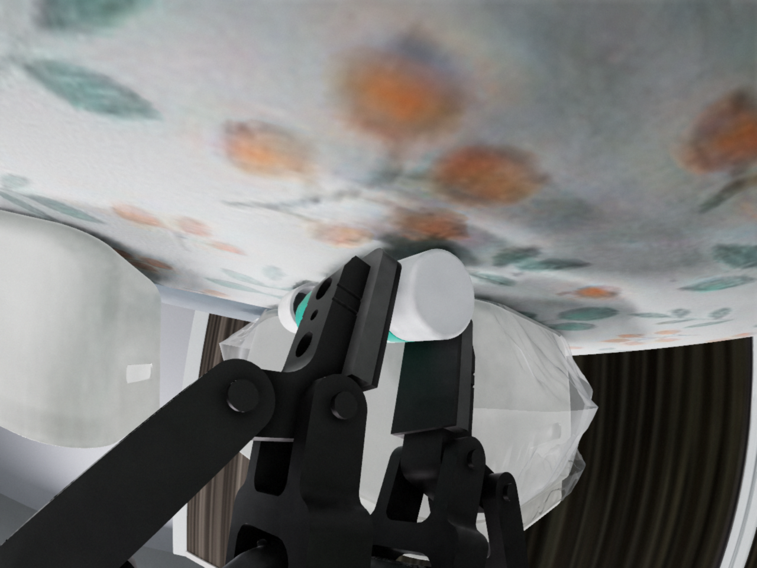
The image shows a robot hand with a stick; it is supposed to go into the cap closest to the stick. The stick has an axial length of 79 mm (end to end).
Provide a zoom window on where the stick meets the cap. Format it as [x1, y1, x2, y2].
[240, 260, 370, 390]
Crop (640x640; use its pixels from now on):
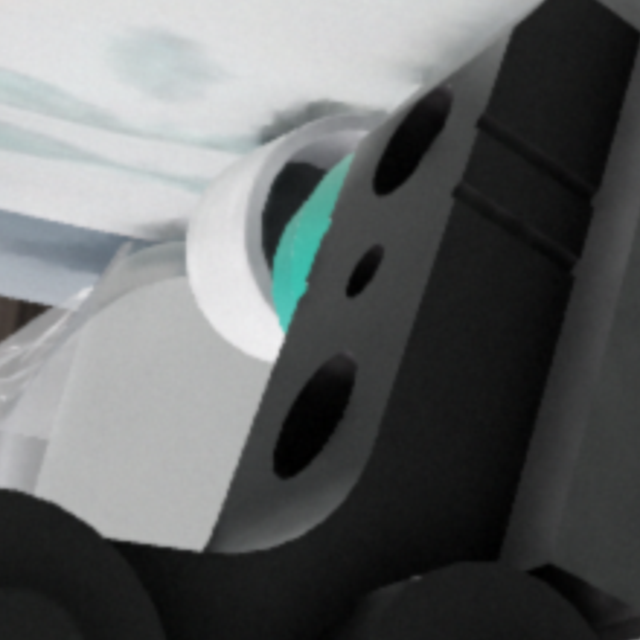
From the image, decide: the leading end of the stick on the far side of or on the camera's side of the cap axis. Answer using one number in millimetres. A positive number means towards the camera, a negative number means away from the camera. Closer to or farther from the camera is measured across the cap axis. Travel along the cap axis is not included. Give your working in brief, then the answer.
Leading end at [371, 286], cap at [361, 233]
Gap along the axis ≈ 14.4 mm
Pushed straight in, it lands at [321, 296]
Its miss has a component of 54.7 px towards the camera
Scale that way ≈ 9.63 px/mm
Offset = 54.7 / 9.63 = 5.7 mm
Answer: 5.7
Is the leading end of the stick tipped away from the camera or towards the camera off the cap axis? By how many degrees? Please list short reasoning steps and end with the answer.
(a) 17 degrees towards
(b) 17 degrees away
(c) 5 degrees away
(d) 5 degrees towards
If it were straight, the stick would be seen about 20° from end-on
It's seen about 25° from end-on
Its rear end leans 25 - 20 = 5° away from the camera, so its leading end points towards the camera
Answer: d
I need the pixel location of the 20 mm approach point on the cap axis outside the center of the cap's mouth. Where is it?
[437, 211]
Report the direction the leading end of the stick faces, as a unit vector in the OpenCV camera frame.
[-0.57, 0.16, 0.81]
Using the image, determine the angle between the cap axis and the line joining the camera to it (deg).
20 degrees
